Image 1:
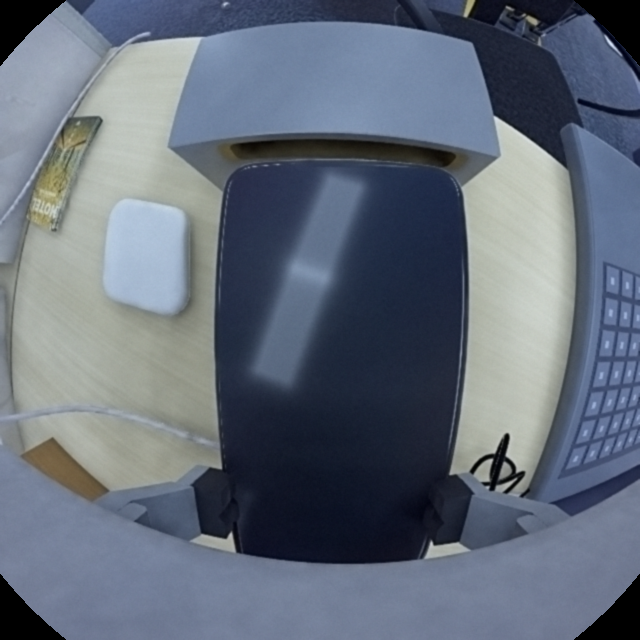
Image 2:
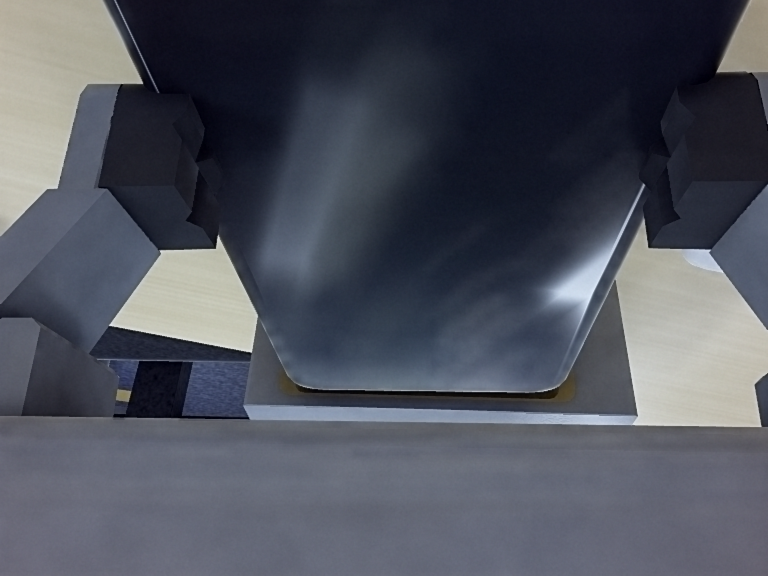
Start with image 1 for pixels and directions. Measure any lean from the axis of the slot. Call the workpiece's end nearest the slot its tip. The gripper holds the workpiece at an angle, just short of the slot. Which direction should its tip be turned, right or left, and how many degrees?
Right, 2 degrees
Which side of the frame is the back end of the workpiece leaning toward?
Right
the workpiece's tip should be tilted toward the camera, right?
yes
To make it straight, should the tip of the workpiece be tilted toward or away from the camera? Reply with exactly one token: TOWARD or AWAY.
TOWARD
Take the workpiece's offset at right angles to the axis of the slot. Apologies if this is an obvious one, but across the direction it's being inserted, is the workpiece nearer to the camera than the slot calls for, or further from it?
nearer
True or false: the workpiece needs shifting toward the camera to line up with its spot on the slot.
False
